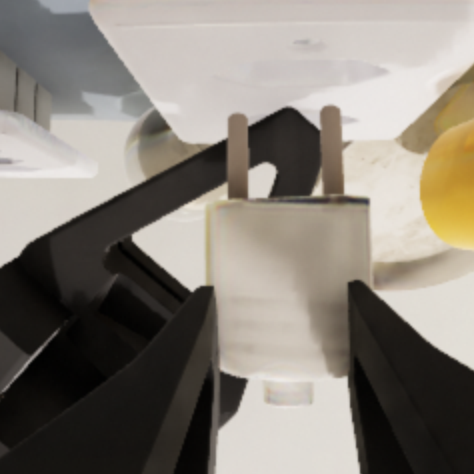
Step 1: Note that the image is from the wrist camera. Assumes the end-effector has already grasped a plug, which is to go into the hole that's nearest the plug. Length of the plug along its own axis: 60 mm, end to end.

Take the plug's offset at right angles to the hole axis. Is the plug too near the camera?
Yes

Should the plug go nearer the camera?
No

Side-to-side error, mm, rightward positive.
-4.5 mm

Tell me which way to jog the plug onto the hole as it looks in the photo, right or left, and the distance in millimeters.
Right, 4.5 millimeters
